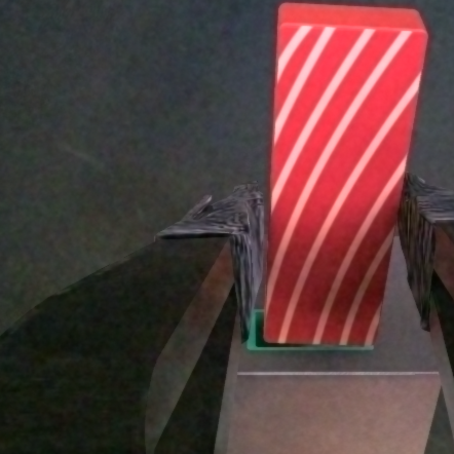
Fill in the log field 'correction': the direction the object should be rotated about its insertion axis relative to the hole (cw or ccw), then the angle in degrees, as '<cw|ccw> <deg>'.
ccw 2
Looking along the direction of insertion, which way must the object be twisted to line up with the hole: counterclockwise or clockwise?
counterclockwise
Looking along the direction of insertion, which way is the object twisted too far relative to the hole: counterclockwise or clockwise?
clockwise
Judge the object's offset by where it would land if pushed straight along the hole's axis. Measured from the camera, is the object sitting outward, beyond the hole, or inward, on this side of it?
Inward
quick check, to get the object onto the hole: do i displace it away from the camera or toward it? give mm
away from the camera, 12.8 mm
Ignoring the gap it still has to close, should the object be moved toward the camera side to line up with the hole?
No
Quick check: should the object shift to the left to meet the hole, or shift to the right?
It should shift to the left.
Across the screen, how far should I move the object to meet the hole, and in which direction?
2.4 mm to the left
